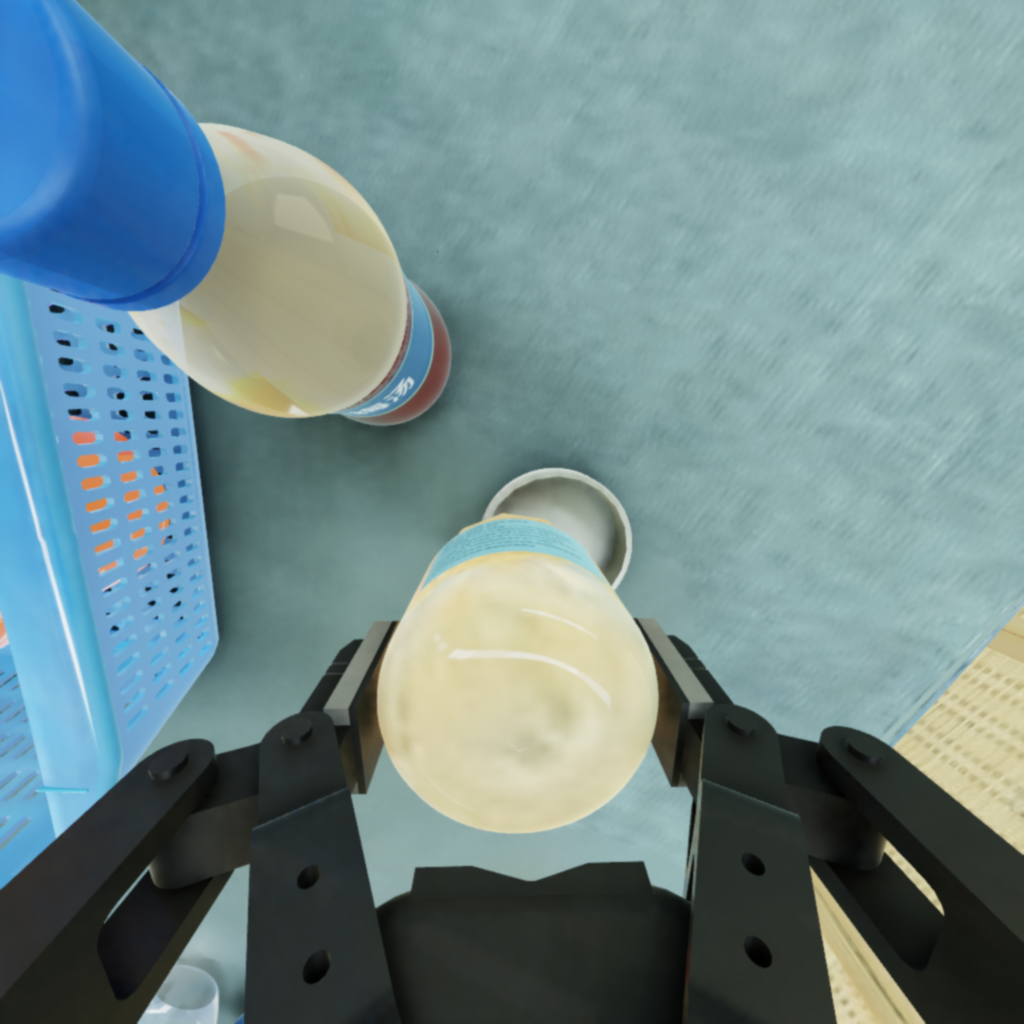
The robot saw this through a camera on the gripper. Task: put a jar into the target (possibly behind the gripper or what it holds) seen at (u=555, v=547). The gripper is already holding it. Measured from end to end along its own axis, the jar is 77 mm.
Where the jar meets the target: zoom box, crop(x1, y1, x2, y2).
crop(360, 330, 770, 740)
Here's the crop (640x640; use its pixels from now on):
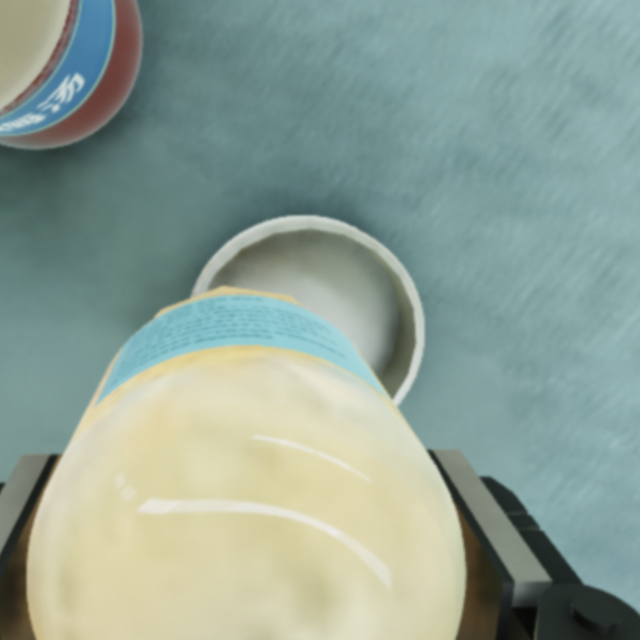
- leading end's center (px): (237, 407)
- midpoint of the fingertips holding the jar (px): (241, 495)
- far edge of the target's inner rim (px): (325, 441)
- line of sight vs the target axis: 18.3°
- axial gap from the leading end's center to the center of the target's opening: 24 mm
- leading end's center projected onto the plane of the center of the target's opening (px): (235, 374)
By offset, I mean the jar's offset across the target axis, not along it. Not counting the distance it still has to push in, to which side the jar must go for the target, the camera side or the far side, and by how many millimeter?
To the camera side, 6 mm.
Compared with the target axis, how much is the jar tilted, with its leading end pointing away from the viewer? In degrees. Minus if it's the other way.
-0.5
